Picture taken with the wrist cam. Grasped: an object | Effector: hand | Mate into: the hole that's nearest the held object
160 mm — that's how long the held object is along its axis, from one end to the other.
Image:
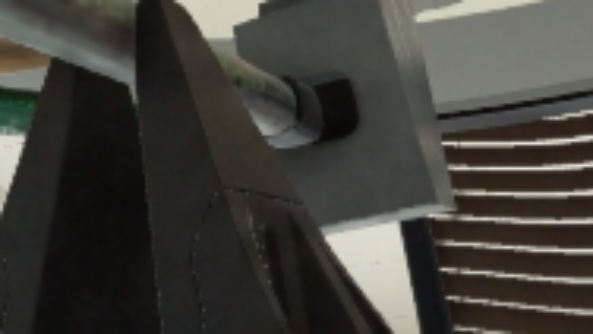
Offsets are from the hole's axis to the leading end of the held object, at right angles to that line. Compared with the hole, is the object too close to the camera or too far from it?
Too far
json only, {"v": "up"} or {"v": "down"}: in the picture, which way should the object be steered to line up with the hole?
{"v": "up"}
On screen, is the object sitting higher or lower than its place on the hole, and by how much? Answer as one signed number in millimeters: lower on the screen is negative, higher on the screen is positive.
-5 mm
